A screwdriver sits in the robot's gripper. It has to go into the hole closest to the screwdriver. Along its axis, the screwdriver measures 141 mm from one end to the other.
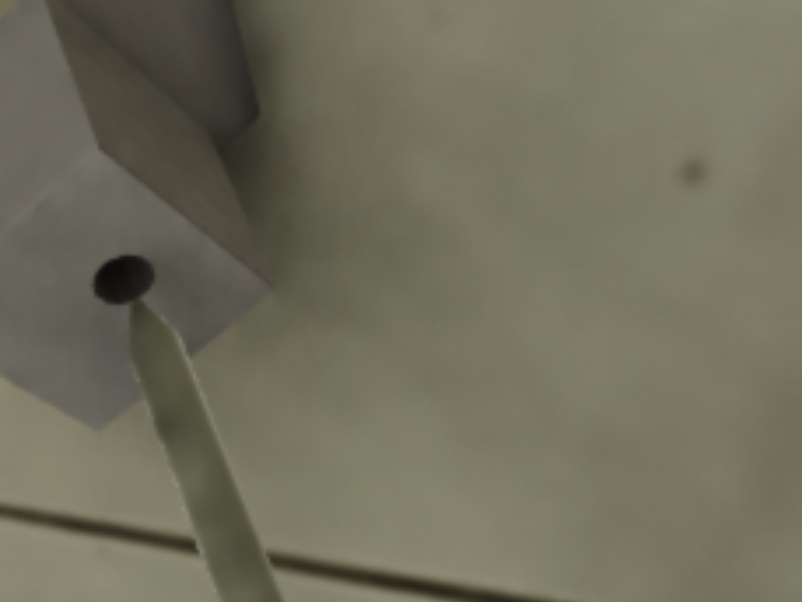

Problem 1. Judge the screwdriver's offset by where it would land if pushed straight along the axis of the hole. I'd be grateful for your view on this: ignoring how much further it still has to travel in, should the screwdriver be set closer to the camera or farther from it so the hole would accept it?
farther
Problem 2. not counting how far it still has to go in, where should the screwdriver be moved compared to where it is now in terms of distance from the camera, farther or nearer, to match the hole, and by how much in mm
farther, 3.3 mm
